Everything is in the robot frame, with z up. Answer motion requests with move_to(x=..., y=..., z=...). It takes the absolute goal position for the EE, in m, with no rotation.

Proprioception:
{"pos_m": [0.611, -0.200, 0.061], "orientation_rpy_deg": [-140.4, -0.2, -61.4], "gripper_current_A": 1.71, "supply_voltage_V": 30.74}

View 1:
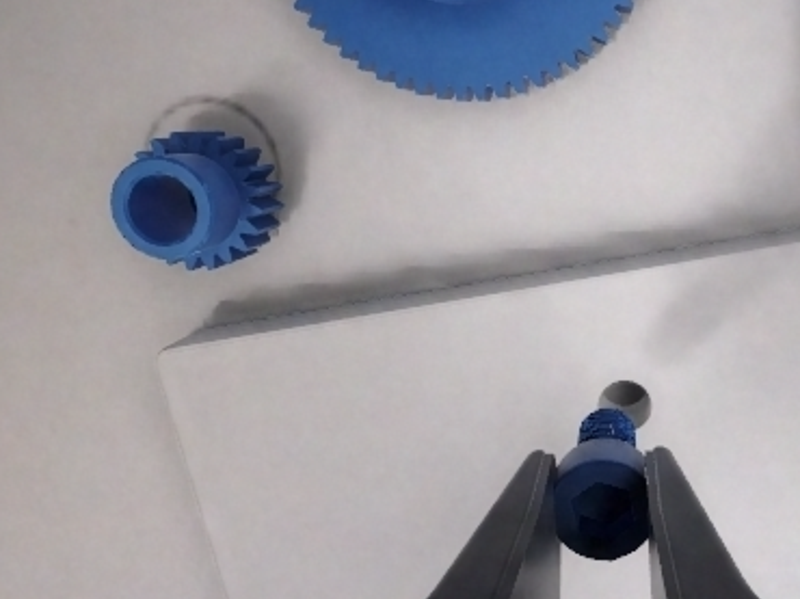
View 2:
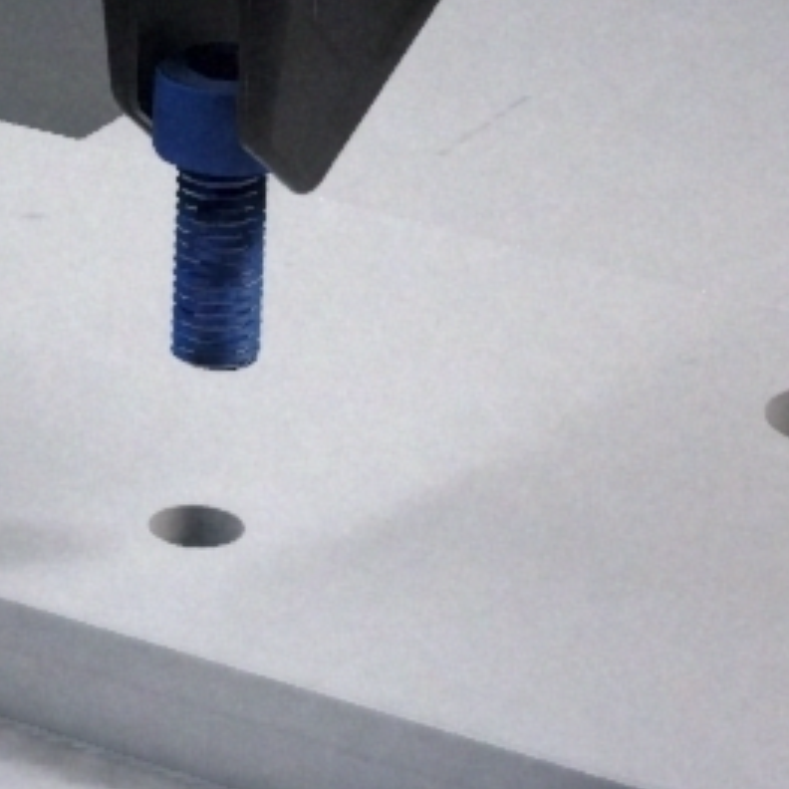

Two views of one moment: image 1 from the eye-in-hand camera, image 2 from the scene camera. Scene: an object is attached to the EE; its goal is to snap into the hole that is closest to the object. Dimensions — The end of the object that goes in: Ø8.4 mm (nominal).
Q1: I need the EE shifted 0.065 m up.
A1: move_to(x=0.611, y=-0.200, z=0.126)
